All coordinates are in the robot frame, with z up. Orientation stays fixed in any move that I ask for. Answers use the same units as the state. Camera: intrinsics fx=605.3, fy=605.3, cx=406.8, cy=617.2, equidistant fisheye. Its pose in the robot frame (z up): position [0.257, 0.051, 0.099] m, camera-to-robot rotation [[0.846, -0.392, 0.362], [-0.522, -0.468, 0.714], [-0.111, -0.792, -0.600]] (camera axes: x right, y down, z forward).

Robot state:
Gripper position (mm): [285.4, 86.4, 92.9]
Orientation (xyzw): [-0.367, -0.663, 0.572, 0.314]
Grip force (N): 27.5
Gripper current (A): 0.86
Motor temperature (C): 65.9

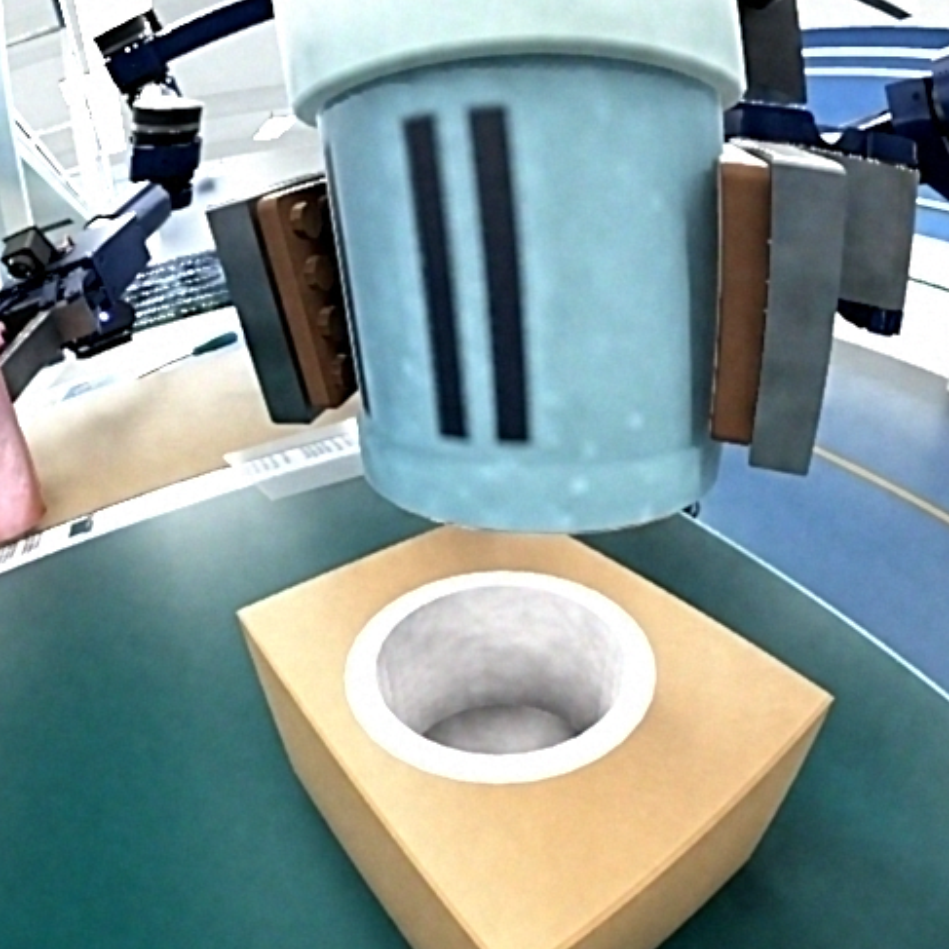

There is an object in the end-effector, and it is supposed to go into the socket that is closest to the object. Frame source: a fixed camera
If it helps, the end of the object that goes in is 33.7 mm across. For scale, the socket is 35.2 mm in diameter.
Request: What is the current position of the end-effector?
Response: [285.4, 86.4, 92.9]

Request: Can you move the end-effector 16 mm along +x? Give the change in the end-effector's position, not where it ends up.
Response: [16.0, 0.0, 0.0]
